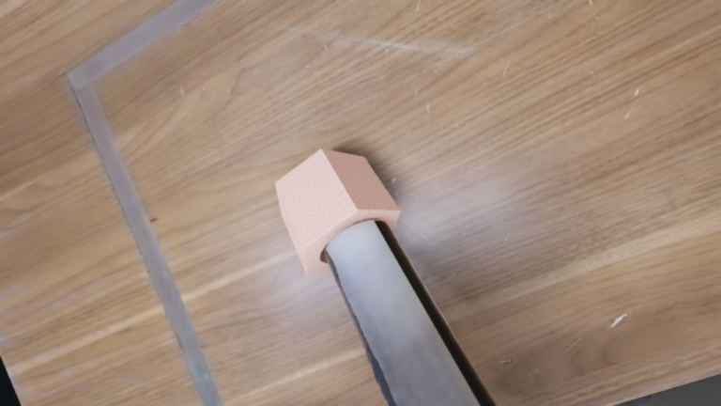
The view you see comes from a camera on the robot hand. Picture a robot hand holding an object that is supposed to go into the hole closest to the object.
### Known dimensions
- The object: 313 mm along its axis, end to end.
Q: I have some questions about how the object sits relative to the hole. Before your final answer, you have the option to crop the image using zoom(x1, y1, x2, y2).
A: zoom(260, 126, 540, 406)
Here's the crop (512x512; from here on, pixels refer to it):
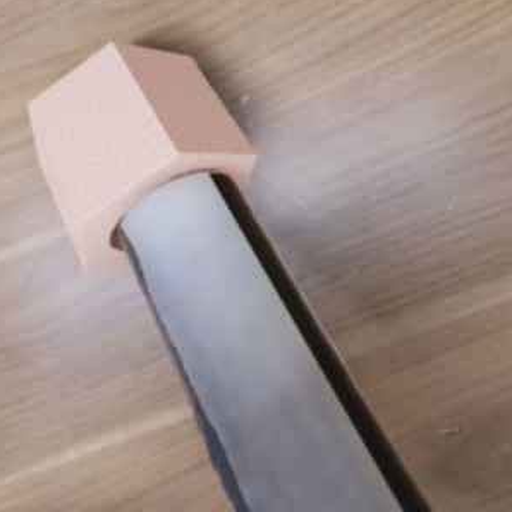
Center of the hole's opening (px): x=170, y=215
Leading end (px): x=176, y=207
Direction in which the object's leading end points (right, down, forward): [-0.42, -0.75, 0.51]
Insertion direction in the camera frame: [-0.45, -0.74, 0.51]

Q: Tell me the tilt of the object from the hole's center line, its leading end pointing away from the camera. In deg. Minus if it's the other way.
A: -0.1

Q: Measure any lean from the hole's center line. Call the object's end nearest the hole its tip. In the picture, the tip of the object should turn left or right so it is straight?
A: left

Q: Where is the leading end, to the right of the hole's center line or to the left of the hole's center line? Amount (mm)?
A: 3.6 mm right

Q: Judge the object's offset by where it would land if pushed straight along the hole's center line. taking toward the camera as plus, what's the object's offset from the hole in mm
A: +7.0 mm

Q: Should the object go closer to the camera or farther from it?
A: Farther
